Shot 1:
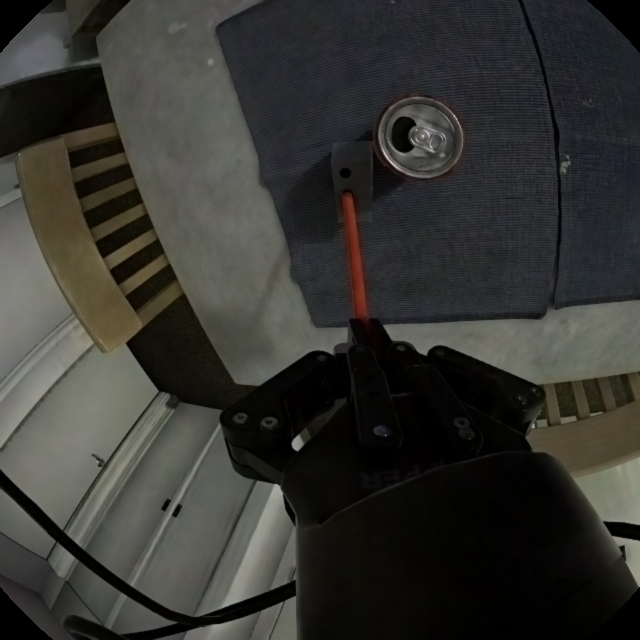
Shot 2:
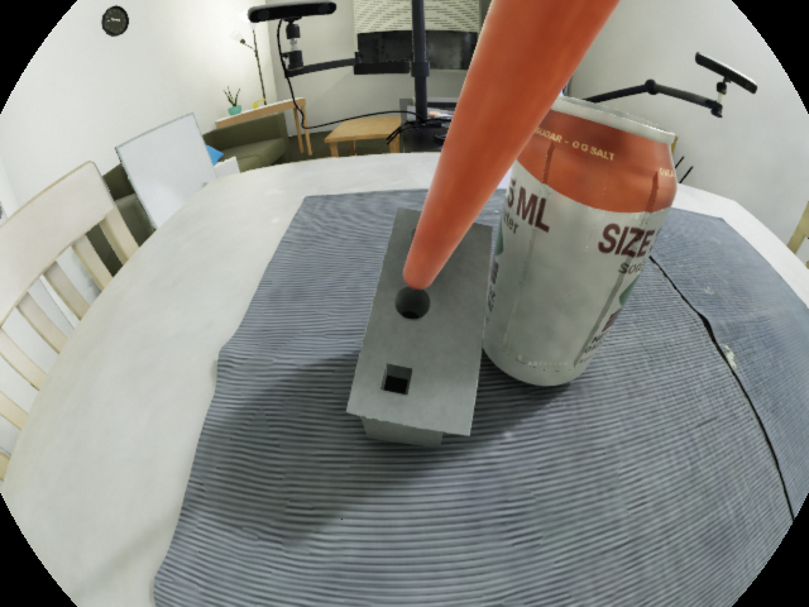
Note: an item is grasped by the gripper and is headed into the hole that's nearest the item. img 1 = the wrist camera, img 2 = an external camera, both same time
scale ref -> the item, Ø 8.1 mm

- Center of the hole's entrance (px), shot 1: (347, 194)
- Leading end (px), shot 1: (346, 194)
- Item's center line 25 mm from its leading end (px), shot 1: (349, 216)
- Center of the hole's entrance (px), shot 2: (412, 302)
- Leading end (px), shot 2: (418, 275)
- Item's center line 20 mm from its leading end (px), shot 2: (432, 245)
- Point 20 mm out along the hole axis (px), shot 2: (419, 266)
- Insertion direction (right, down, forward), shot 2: [-0.05, 0.38, 0.92]
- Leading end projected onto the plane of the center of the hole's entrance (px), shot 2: (415, 288)
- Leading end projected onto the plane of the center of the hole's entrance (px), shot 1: (347, 189)
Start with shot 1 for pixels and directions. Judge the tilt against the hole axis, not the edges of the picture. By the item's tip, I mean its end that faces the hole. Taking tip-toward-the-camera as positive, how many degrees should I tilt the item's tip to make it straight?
-9.0 degrees
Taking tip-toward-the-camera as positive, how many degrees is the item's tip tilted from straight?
9.0 degrees
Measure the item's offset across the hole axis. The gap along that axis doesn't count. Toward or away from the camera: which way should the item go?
Away from the camera
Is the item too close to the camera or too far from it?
Too close
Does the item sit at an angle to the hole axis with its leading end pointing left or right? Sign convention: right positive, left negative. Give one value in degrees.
-5.9
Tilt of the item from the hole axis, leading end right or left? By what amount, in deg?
5.9 deg left
